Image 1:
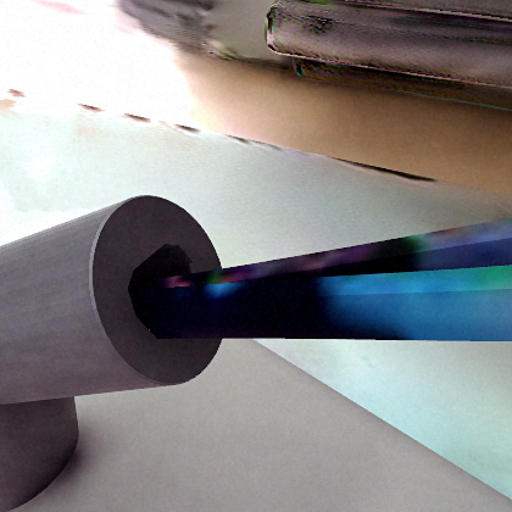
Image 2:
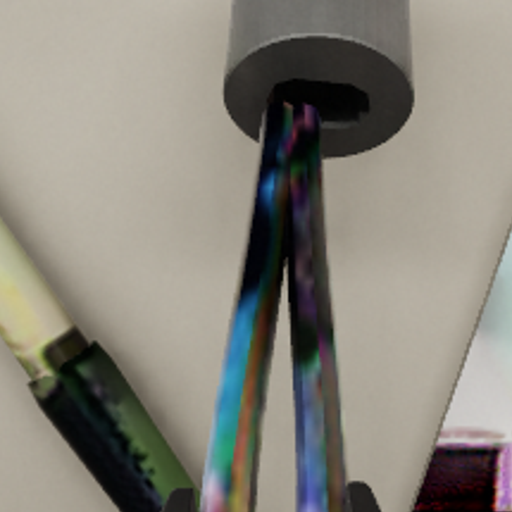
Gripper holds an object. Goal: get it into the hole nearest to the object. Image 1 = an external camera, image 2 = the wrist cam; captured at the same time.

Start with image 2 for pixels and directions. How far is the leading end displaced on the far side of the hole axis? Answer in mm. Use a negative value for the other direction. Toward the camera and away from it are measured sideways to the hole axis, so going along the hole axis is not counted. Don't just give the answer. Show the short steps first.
Image 2: leading end at (291, 116), hole at (318, 105)
Image 1: leading end at (162, 308), hole at (165, 287)
Let g be the gap along the axis, d the offset away from image 2's camera, and s the offset to the right in image 2
s ≈ -5.4 mm
In image 2 it looks 2.4 mm out along the axis: 0.78 g + 0.63 d + 0.02 s = 2.4
In image 1 it looks 3.8 mm across the axis (down is positive): 0.9 d - 0.43 s = 3.8
Solving: g = 1.9 mm, d = 1.6 mm
=> 1.6
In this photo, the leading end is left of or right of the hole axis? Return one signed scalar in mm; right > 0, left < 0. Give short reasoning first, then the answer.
Leading end at (291, 116), hole at (318, 105)
Gap along the axis ≈ 1.8 mm
Pushed straight in, it lands at (292, 109)
Its miss has a component of 26.7 px left
Scale that way ≈ 4.92 px/mm
Offset = 26.7 / 4.92 = 5.4 mm
=> -5.4
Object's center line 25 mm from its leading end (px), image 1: (270, 298)
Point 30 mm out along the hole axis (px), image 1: (287, 258)
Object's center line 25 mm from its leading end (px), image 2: (287, 229)
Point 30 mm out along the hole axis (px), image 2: (315, 236)
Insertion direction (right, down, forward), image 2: [0.01, -0.91, 0.42]
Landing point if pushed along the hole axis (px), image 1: (155, 310)
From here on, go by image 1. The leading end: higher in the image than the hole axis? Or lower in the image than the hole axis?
Lower
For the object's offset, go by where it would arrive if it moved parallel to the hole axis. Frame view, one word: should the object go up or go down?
up
